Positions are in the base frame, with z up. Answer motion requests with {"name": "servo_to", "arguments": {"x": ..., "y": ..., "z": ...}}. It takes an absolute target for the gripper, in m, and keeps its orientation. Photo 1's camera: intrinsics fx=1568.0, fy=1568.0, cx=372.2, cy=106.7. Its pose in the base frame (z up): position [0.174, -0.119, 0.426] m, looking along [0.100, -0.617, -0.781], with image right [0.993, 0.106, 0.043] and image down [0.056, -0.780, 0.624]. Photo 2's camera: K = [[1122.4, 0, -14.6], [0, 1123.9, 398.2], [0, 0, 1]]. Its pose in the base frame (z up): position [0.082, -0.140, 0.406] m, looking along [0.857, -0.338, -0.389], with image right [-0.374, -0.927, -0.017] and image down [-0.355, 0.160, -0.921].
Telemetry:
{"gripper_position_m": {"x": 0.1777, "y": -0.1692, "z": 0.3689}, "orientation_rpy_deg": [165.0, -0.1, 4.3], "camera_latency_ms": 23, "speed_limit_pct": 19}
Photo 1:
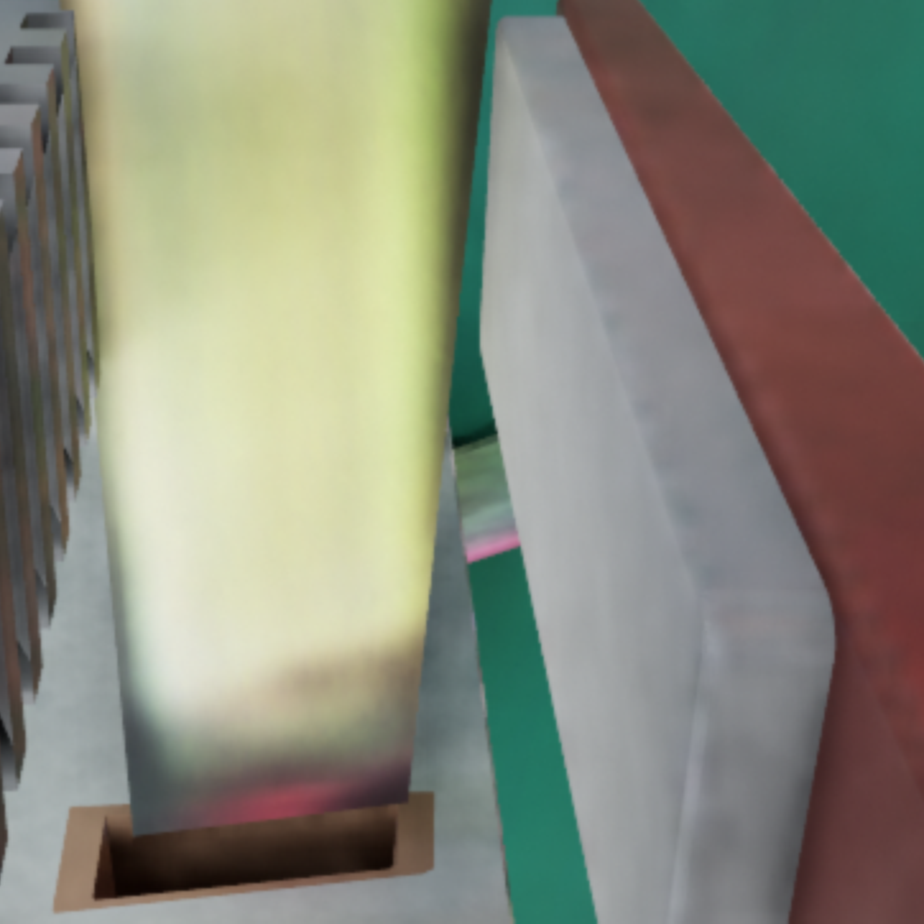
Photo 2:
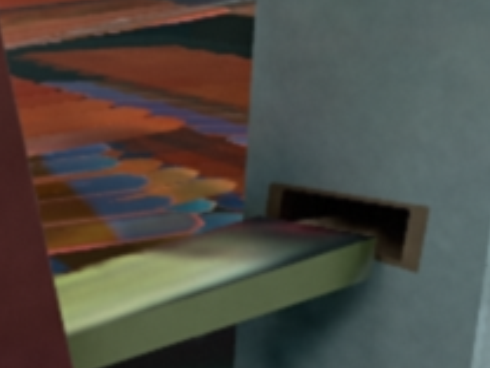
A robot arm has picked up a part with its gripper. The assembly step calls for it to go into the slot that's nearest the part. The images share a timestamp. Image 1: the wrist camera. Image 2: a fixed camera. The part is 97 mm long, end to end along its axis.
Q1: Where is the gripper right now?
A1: {"x": 0.1777, "y": -0.1692, "z": 0.3689}
